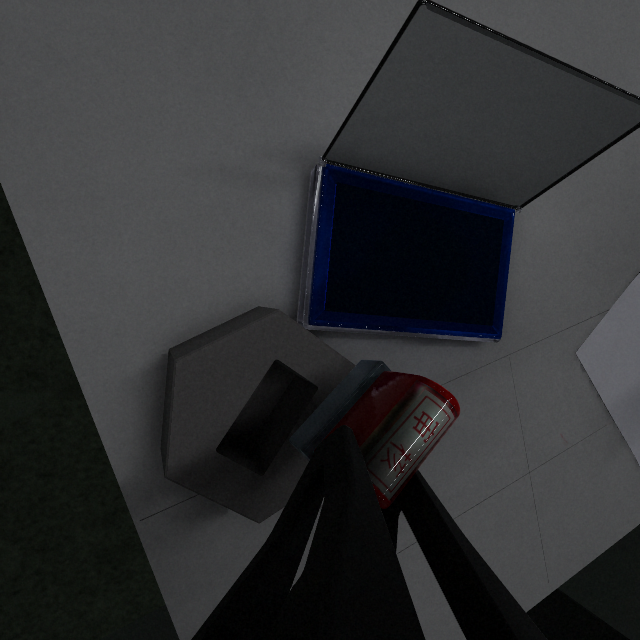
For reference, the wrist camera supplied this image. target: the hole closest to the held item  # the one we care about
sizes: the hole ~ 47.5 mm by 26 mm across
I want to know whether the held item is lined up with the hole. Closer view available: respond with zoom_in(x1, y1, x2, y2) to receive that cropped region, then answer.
zoom_in(170, 200, 500, 530)
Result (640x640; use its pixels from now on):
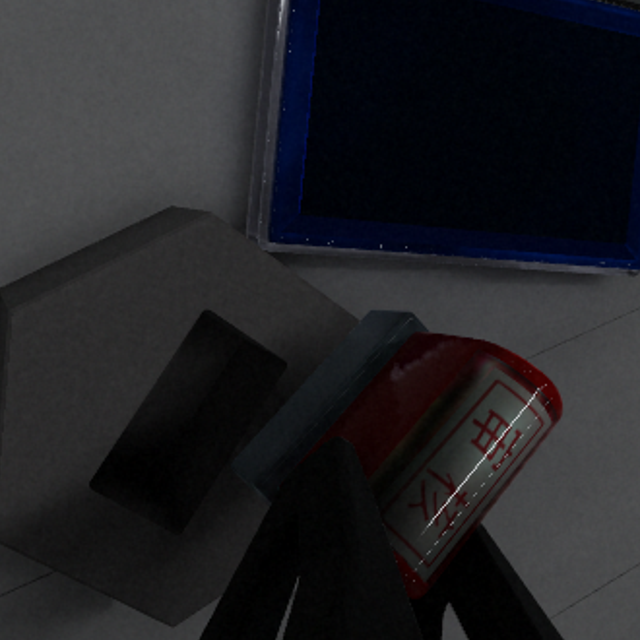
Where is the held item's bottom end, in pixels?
[339, 422]
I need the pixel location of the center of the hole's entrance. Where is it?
[192, 422]
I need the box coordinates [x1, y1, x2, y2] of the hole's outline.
[86, 306, 289, 536]
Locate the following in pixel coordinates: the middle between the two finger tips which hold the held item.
[374, 483]
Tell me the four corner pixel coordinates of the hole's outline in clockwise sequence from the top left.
[205, 306], [289, 363], [179, 536], [86, 486]
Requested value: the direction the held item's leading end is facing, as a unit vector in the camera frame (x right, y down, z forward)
[-0.33, 0.07, 0.94]
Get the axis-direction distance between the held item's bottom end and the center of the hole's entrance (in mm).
29.2 mm
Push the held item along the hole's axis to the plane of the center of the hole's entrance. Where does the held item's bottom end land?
[285, 388]
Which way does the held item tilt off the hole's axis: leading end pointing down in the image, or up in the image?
down
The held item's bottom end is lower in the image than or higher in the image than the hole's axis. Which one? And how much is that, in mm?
higher, 5.4 mm
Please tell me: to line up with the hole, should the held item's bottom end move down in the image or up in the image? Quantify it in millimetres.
down, 5.4 mm
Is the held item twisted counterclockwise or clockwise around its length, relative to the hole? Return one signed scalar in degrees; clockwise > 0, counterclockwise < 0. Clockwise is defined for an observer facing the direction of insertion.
13
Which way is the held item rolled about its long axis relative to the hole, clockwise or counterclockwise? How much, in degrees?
clockwise, 13°
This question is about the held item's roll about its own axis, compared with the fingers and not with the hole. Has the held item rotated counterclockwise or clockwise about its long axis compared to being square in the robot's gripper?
clockwise
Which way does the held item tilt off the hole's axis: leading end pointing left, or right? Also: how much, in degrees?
right, 4°
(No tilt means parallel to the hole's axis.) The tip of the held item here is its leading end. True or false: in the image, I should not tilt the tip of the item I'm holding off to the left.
False
